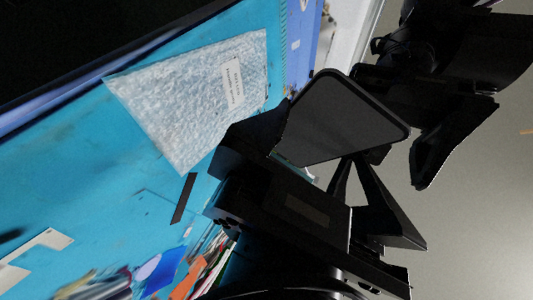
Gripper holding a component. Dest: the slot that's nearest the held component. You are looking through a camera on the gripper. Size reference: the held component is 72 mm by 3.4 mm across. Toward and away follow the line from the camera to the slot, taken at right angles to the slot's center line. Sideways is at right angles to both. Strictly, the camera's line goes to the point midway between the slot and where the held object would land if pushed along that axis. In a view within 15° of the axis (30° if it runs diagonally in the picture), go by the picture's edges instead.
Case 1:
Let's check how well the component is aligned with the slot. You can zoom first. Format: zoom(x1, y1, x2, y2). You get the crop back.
zoom(200, 60, 410, 270)
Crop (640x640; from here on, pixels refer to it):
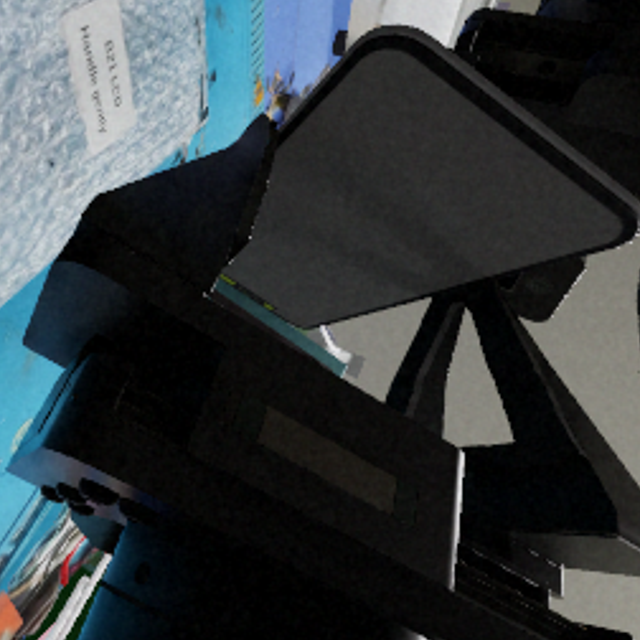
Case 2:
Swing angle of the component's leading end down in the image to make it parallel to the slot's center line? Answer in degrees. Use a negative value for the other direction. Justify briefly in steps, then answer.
Leading end at (240, 289)
50 mm back along its center line: (293, 260)
If it were straight, that would be at (290, 260)
The difference has a component of 1.1 px down in the image
At about 2.73 px/mm, that's 1.1 / 2.73 = 0.4 mm
Its rear end leans asin(0.4 / 50) = 0° that way
Answer: 0
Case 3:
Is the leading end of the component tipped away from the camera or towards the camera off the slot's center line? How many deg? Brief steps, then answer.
If it were straight, the component would be seen about 25° from end-on
It's seen about 26° from end-on
Its rear end leans 26 - 25 = 1° away from the camera, so its leading end points towards the camera
Answer: towards, 1°
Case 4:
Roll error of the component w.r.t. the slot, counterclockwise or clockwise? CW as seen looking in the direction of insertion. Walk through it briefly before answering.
Across its leading end, its midline runs from (184, 252) to (295, 325)
Matched to the slot, that would run from (185, 251) to (294, 326)
So it's rolled about 2° counterclockwise
Answer: counterclockwise
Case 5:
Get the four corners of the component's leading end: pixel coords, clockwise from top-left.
(186, 249), (296, 322), (293, 328), (182, 255)
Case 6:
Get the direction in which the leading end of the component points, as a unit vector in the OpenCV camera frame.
[-0.31, 0.24, 0.92]
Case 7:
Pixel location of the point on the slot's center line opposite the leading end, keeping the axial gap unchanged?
(256, 323)
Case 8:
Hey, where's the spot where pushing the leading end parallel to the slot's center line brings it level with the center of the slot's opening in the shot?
(240, 289)
